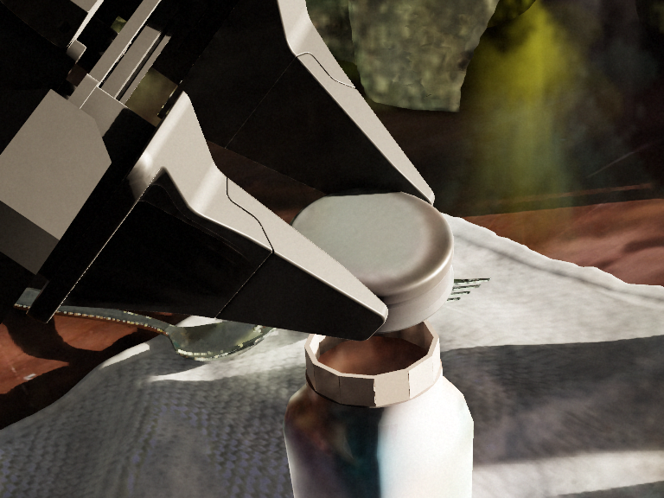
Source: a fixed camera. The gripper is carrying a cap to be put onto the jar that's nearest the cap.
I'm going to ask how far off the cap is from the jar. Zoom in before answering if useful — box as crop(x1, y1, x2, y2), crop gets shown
crop(200, 140, 550, 490)
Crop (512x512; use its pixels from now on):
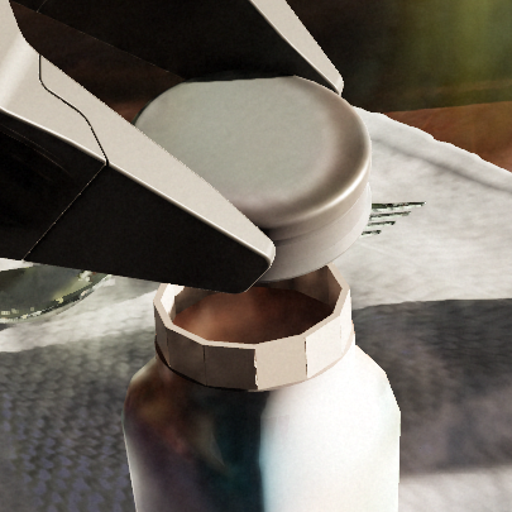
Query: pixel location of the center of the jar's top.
[251, 294]
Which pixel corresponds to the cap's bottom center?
[247, 201]
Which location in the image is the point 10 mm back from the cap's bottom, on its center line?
[247, 156]
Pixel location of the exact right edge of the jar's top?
[349, 287]
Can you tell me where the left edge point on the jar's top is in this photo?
[153, 300]
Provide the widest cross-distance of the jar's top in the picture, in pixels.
193 px
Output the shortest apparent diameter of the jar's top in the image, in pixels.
103 px
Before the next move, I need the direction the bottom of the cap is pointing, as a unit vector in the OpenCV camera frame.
[0.02, 0.77, 0.64]
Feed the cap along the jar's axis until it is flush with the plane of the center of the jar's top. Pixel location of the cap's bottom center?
[257, 351]
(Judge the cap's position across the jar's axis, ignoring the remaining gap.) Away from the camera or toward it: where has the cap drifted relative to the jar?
Toward it
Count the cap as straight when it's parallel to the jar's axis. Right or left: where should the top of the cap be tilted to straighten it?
left
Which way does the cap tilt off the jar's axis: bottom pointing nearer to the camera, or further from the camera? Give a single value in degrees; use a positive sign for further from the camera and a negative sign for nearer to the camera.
+10.8
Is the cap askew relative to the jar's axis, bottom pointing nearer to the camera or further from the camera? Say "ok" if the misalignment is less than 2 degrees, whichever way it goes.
further
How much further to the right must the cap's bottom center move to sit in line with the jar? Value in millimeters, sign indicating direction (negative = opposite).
0
